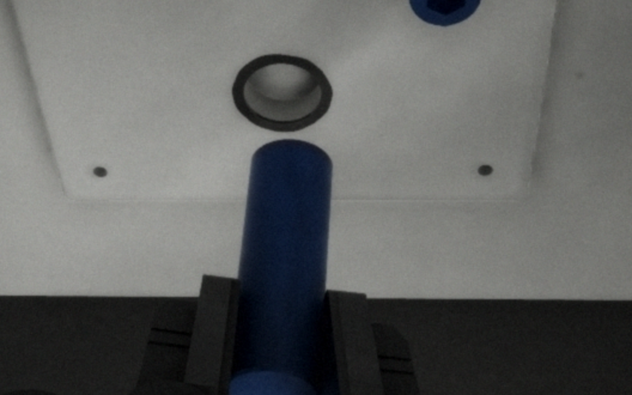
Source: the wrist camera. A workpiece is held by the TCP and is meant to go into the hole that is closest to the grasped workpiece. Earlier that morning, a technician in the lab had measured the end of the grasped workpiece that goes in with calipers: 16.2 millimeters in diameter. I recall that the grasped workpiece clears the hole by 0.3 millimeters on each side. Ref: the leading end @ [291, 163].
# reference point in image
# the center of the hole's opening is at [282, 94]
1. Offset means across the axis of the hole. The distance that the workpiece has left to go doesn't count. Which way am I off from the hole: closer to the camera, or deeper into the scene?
Closer to the camera.
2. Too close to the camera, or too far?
Too close.
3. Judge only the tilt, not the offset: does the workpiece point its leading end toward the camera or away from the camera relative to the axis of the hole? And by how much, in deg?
7° toward
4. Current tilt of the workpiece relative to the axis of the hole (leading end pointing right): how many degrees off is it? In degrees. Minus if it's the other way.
1
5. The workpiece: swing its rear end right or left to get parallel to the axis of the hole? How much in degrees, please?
1° right
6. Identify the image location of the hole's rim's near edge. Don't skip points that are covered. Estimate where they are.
[284, 63]
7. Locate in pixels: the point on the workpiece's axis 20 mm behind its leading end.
[284, 247]
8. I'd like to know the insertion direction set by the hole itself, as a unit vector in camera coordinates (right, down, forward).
[0.07, -0.70, 0.71]
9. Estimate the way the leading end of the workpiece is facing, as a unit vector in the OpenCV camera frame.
[0.09, -0.79, 0.61]
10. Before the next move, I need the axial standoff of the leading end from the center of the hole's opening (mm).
27.7
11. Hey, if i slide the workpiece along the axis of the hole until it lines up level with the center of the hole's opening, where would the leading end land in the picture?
[296, 75]
